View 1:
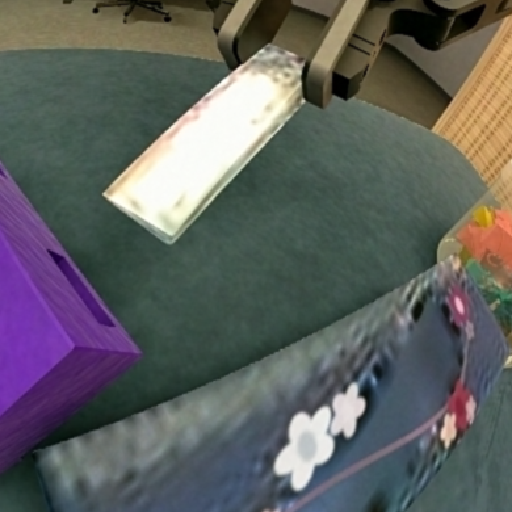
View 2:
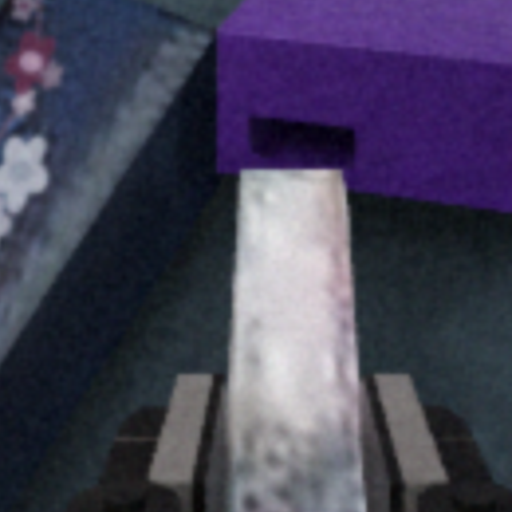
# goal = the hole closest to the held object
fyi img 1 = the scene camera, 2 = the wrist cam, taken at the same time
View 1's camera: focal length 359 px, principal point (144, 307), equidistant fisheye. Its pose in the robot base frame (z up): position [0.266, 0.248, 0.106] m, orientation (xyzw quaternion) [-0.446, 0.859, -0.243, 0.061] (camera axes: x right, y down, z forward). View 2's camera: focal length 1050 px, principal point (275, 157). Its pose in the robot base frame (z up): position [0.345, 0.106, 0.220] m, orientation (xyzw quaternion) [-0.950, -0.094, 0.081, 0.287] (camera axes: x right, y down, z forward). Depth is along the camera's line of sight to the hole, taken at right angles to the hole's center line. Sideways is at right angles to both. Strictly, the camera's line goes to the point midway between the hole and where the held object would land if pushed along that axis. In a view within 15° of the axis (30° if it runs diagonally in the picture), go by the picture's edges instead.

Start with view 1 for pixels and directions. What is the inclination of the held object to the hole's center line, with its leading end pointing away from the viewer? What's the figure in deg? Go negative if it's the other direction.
-18
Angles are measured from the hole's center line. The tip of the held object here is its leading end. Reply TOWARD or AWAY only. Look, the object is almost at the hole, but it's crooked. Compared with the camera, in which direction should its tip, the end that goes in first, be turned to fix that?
AWAY
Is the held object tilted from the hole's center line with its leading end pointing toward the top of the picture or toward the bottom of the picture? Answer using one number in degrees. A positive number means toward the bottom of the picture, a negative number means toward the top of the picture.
5
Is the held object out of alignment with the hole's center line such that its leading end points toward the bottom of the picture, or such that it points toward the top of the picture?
down
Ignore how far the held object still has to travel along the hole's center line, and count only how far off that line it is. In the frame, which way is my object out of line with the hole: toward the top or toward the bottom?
top
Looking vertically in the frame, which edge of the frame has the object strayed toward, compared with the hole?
The top edge
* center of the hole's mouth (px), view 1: (79, 287)
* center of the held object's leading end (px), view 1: (136, 222)
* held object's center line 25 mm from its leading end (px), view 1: (201, 153)
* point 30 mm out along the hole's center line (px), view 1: (179, 196)
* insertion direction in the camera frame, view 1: [-0.74, 0.66, 0.13]
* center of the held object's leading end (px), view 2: (292, 183)
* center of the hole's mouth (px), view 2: (302, 142)
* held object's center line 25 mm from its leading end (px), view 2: (292, 273)
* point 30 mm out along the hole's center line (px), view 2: (266, 207)
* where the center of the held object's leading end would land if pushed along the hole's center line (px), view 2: (313, 143)
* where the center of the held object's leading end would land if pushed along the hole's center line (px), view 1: (74, 279)
